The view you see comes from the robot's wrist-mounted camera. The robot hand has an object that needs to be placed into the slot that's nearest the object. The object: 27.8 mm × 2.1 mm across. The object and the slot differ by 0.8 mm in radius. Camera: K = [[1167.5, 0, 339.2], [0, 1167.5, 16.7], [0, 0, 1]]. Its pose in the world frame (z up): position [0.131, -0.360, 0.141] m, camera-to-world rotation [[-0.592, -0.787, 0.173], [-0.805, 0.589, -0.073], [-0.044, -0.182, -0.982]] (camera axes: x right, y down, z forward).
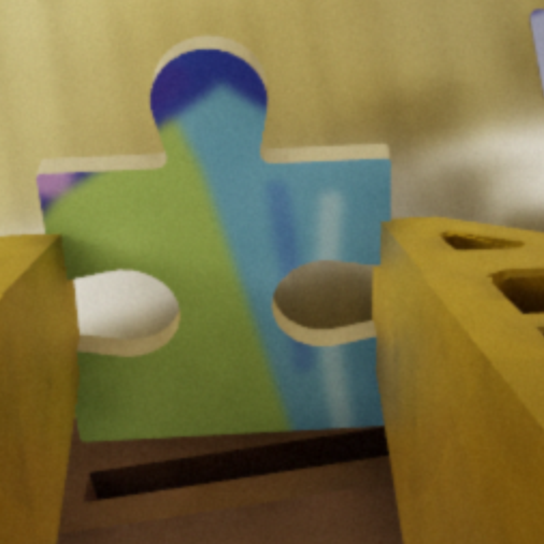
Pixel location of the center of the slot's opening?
(242, 463)

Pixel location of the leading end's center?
(236, 425)

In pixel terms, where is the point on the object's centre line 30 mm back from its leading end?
(214, 150)

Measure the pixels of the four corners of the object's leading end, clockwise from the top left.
(83, 424), (388, 408), (390, 425), (80, 442)

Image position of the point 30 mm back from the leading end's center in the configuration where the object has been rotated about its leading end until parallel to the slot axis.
(169, 138)

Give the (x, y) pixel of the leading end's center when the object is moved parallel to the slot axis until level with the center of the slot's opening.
(246, 466)

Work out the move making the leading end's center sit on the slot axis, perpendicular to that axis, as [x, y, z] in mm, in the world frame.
[0.4, 0.2, -0.4]

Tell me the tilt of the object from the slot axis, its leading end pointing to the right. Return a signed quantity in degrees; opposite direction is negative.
-6.0

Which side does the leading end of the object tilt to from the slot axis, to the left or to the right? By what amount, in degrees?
left, 6.0 deg

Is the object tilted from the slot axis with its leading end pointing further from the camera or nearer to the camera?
further

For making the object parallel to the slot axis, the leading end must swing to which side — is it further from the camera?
no

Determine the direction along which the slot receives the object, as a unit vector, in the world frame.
[-0.73, 0.39, -0.56]

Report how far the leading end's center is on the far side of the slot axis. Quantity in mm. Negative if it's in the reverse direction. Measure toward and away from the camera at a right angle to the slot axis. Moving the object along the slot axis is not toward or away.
-0.5

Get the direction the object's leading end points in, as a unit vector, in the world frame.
[-0.63, 0.47, -0.62]

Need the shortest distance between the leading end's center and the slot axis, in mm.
0.6 mm
